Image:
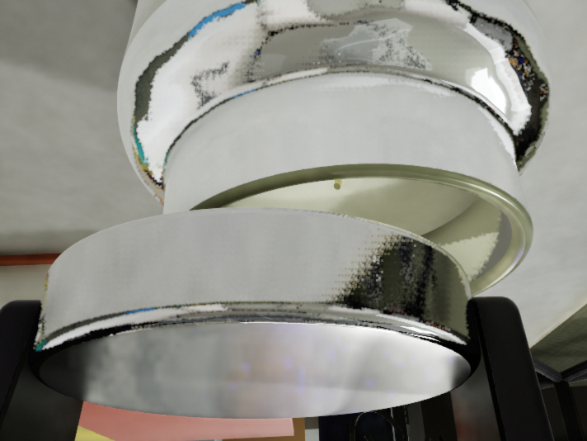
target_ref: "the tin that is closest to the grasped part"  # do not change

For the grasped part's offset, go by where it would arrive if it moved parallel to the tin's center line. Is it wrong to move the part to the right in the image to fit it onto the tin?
No

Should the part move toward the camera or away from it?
away

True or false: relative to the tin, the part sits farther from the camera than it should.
False

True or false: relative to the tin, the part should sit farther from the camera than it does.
True
